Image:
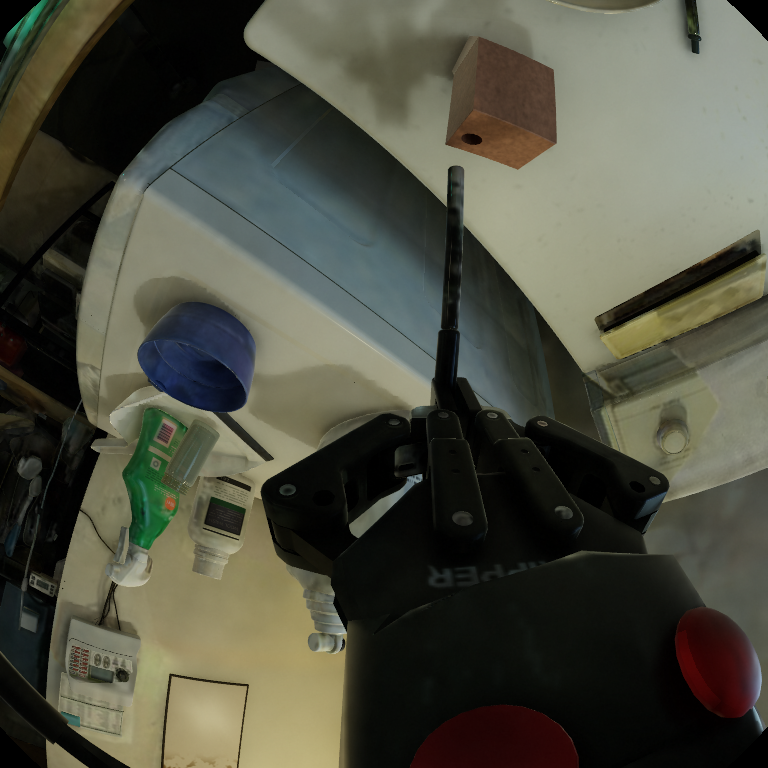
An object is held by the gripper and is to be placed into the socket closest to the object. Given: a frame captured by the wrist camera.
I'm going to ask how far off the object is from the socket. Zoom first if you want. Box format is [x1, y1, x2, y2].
[410, 130, 510, 230]
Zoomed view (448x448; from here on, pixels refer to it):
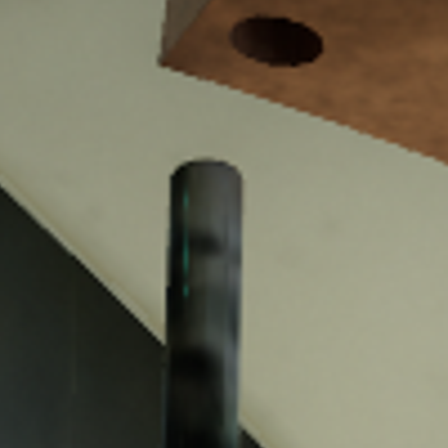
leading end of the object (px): (206, 170)
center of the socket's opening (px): (276, 41)
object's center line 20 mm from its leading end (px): (204, 325)
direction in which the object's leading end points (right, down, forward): [0.06, -0.99, -0.11]
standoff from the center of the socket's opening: 18 mm
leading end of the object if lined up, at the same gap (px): (263, 167)
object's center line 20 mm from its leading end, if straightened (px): (187, 323)
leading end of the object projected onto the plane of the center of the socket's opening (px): (221, 46)

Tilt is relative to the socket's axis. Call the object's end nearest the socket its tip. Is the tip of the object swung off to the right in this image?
No.

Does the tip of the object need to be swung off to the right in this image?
Yes.

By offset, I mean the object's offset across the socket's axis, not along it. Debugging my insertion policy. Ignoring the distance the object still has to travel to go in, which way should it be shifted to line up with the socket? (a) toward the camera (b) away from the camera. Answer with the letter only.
a
